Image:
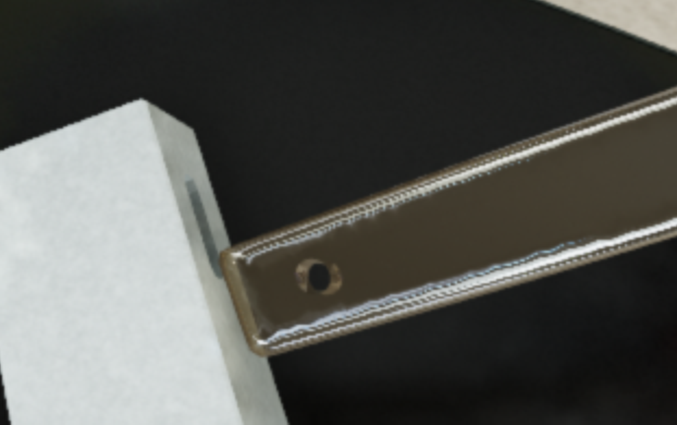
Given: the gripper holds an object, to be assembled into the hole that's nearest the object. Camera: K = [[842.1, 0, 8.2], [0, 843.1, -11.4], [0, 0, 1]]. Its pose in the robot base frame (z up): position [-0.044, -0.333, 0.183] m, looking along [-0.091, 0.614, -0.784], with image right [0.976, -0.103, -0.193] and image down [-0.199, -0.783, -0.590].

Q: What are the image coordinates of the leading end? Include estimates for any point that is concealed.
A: (235, 304)
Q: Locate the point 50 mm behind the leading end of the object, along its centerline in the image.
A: (591, 184)
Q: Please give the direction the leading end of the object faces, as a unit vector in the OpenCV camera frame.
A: [-0.78, 0.46, 0.43]
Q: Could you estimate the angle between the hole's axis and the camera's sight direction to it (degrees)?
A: 76.3 degrees
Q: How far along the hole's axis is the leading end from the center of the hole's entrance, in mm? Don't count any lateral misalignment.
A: 2 mm
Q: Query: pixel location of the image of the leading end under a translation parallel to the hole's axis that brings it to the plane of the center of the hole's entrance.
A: (223, 307)
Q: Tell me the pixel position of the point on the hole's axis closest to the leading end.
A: (214, 221)
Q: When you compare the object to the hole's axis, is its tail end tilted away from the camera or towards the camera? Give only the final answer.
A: Towards
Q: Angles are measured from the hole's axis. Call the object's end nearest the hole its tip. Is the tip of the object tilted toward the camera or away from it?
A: away
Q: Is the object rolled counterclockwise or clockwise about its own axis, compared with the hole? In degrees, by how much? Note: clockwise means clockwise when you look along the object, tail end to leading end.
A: Clockwise, 0.8 degrees
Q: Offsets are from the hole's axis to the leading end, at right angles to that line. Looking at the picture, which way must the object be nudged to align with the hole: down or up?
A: Up
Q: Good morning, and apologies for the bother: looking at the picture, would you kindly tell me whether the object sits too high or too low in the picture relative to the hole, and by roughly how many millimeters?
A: Too low, by 12 mm
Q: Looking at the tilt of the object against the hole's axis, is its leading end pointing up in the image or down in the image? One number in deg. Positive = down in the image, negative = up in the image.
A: 3.5
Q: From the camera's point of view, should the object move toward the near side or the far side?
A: Toward the far side.
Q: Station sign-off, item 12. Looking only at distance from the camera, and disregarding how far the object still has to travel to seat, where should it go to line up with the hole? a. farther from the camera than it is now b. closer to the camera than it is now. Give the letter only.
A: a
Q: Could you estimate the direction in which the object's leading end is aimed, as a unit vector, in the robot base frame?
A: [-0.89, -0.02, -0.46]
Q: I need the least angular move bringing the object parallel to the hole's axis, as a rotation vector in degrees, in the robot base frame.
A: [0, 8, -1]
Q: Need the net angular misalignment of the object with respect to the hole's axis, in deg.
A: 8.0 degrees
